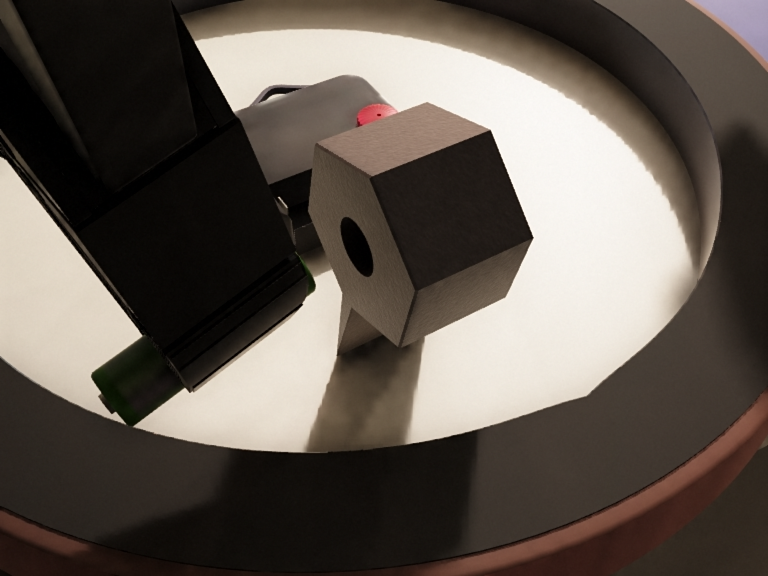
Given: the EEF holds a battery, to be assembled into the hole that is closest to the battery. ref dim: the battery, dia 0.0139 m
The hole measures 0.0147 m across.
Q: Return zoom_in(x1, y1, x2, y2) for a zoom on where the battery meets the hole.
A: zoom_in(100, 110, 460, 470)
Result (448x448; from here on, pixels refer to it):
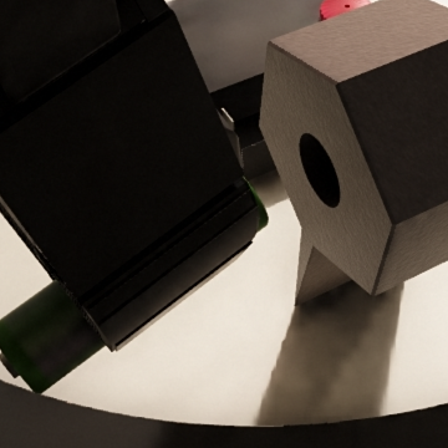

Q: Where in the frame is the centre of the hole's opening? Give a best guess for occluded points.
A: (319, 170)

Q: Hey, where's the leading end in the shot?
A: (247, 190)

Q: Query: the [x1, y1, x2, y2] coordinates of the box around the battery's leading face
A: [223, 158, 272, 222]

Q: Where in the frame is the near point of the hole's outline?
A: (333, 165)

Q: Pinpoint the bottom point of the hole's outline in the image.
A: (334, 207)

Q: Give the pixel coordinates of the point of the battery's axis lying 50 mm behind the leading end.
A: (7, 366)

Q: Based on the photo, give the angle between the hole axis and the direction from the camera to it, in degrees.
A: 69°

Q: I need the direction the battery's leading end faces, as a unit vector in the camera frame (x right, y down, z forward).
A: [0.77, -0.59, 0.25]

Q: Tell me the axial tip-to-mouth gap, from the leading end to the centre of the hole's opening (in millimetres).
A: 15 mm

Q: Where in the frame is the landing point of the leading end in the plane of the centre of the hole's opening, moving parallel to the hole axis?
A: (322, 159)

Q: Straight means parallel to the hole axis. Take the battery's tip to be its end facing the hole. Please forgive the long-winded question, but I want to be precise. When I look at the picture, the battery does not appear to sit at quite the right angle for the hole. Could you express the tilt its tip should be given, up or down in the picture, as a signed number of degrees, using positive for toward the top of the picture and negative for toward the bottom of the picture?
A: -13°

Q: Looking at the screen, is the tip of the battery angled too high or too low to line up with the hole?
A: Too high

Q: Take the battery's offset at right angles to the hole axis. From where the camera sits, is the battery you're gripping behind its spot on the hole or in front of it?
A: In front

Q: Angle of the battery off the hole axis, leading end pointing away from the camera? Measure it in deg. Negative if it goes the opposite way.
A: -6
